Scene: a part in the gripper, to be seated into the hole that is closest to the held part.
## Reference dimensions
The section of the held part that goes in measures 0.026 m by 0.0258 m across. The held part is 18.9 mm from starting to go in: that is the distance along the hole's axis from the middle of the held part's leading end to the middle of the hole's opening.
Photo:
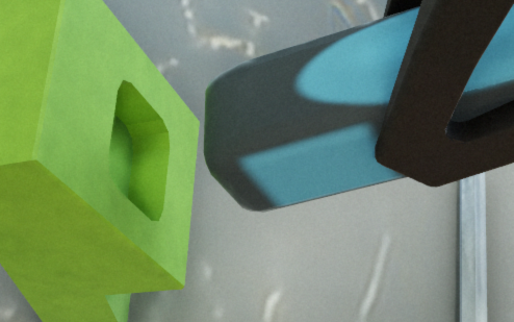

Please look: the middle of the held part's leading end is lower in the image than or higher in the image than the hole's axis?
Lower
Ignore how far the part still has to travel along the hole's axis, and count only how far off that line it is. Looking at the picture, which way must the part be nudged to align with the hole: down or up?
Up
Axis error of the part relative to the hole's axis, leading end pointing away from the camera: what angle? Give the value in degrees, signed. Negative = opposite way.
1
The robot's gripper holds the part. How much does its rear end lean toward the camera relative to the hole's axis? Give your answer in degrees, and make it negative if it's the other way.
1
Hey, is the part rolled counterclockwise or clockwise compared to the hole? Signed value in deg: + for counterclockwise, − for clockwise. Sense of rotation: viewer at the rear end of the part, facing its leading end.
-4
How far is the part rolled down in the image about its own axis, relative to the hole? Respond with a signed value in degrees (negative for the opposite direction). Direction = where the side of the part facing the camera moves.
-4
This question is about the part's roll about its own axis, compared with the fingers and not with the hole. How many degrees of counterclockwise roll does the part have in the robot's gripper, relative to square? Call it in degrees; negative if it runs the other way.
12
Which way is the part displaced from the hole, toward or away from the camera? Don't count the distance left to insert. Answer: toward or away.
away
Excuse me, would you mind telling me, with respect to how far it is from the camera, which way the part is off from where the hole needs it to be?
Too far from the camera
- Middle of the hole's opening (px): (141, 151)
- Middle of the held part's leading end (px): (221, 148)
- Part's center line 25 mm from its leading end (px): (328, 118)
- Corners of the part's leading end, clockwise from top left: (199, 79), (242, 132), (242, 216), (196, 167)
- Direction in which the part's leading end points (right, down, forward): [-0.87, 0.23, 0.43]
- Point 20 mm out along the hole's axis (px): (222, 139)
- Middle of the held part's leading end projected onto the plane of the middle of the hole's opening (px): (145, 160)
